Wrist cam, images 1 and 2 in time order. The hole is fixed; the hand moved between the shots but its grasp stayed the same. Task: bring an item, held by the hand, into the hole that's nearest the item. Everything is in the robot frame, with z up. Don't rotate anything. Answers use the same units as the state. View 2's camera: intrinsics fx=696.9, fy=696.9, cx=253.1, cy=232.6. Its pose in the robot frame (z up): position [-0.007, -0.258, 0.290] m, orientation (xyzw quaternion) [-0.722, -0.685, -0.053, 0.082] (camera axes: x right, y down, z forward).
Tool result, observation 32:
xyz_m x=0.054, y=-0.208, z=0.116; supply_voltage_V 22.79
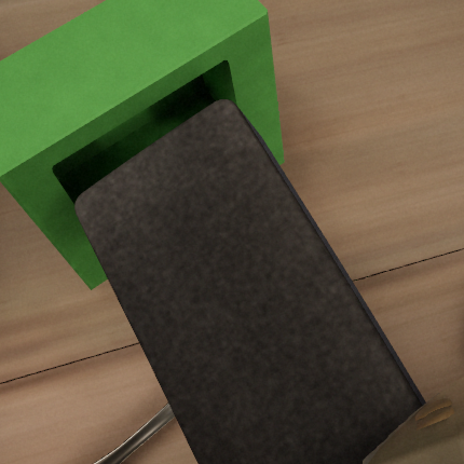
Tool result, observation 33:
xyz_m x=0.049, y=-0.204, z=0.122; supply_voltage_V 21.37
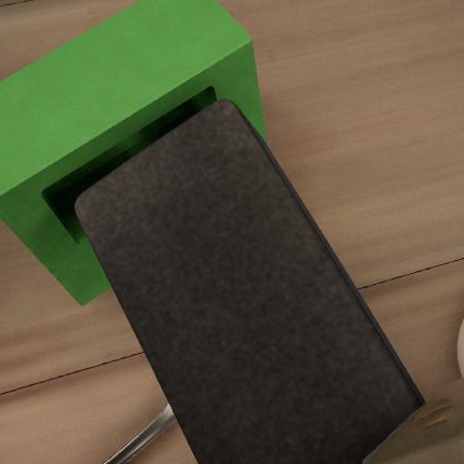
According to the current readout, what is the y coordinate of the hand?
-0.204 m

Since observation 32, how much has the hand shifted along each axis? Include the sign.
x=-0.005, y=0.004, z=0.006

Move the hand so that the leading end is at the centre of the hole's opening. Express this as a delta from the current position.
x=0.001, y=-0.006, z=-0.008

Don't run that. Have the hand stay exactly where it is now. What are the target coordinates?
x=0.049, y=-0.204, z=0.122
